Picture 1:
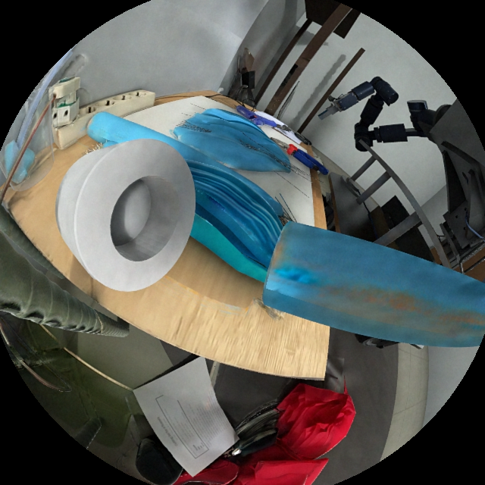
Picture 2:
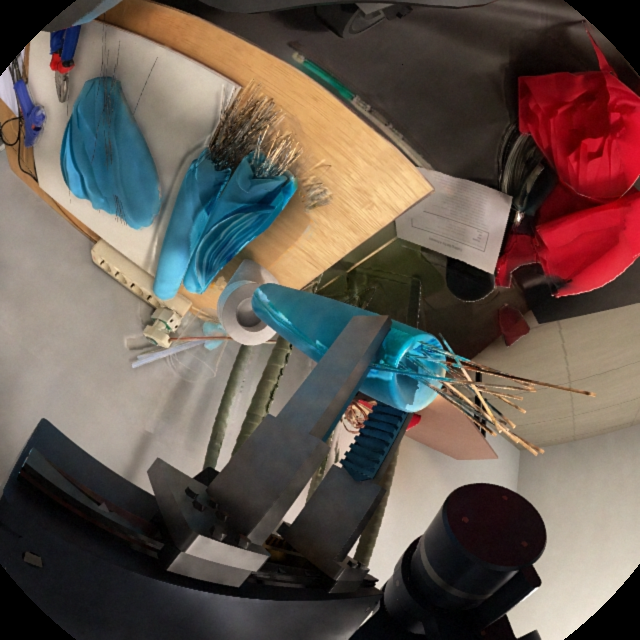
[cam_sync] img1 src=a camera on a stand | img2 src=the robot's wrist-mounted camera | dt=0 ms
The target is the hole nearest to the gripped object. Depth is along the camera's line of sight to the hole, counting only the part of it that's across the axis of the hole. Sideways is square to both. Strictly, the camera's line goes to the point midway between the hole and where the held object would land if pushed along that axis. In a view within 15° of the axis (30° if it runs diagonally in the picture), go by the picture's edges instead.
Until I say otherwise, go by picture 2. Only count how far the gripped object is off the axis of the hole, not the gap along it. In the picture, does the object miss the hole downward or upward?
It misses upward in the picture.
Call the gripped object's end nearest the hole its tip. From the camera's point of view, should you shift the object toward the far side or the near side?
The far side
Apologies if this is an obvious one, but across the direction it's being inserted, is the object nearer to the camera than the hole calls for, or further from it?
nearer
